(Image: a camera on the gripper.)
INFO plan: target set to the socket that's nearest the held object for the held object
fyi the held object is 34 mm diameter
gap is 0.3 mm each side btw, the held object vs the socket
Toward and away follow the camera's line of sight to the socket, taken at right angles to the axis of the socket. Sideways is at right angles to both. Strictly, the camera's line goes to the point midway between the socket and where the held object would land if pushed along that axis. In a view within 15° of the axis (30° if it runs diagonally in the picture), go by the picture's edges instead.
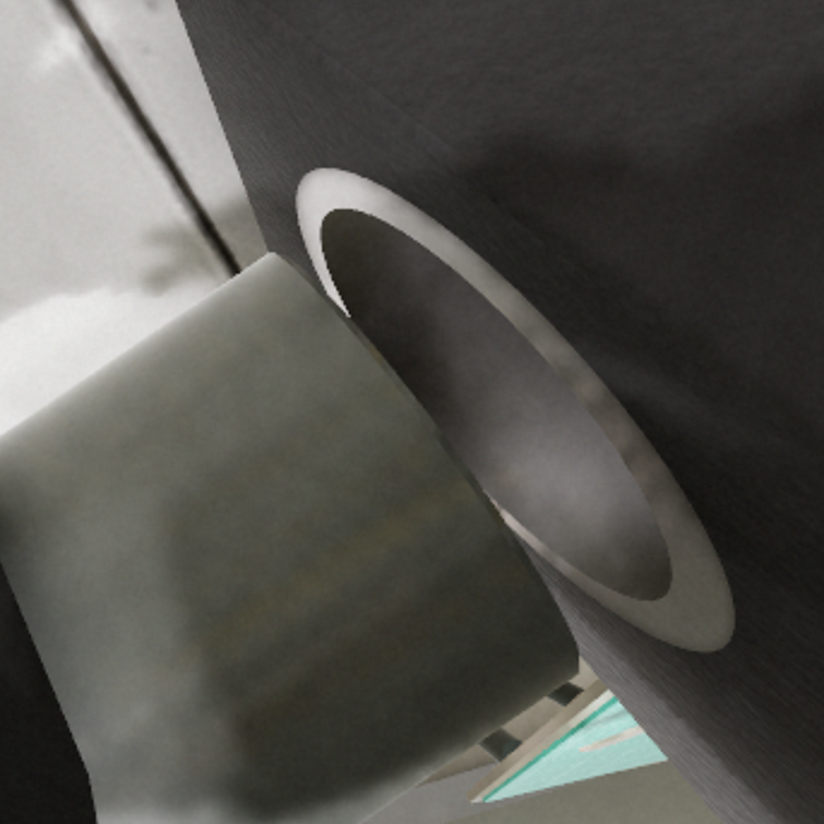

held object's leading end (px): [402, 437]
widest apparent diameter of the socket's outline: 509 px
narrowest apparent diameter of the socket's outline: 133 px
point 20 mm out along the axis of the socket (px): [249, 549]

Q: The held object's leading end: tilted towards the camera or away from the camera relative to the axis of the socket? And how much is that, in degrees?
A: 3° towards

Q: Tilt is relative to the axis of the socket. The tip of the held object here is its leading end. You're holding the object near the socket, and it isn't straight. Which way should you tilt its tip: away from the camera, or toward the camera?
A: away
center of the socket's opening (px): [457, 393]

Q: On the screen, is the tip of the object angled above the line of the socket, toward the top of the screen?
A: No

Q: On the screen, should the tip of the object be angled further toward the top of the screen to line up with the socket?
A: Yes
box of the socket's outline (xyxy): [320, 208, 671, 598]
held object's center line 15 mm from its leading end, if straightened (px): [239, 559]

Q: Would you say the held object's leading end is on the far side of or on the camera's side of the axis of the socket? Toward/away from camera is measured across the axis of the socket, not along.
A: camera's side
